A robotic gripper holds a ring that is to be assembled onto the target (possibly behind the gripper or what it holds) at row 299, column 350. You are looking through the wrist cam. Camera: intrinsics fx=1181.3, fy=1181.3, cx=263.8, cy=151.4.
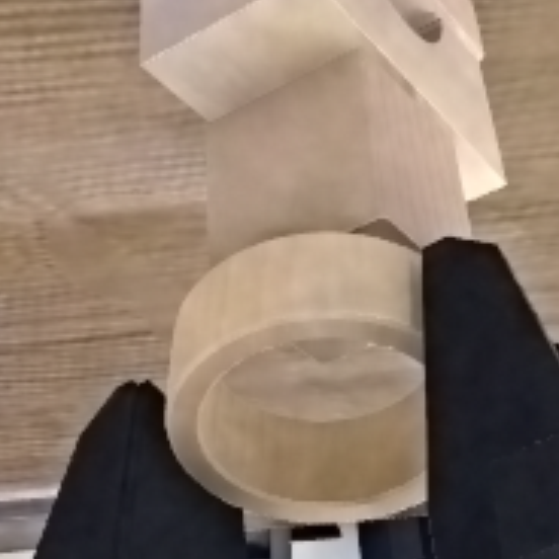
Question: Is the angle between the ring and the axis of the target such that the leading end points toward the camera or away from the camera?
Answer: away
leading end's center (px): (323, 344)
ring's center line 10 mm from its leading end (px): (325, 401)
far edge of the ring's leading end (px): (333, 441)
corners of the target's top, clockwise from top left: (205, 293), (386, 215), (488, 305), (320, 369)
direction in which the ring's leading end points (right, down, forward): [0.02, -0.61, 0.79]
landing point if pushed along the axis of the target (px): (319, 299)
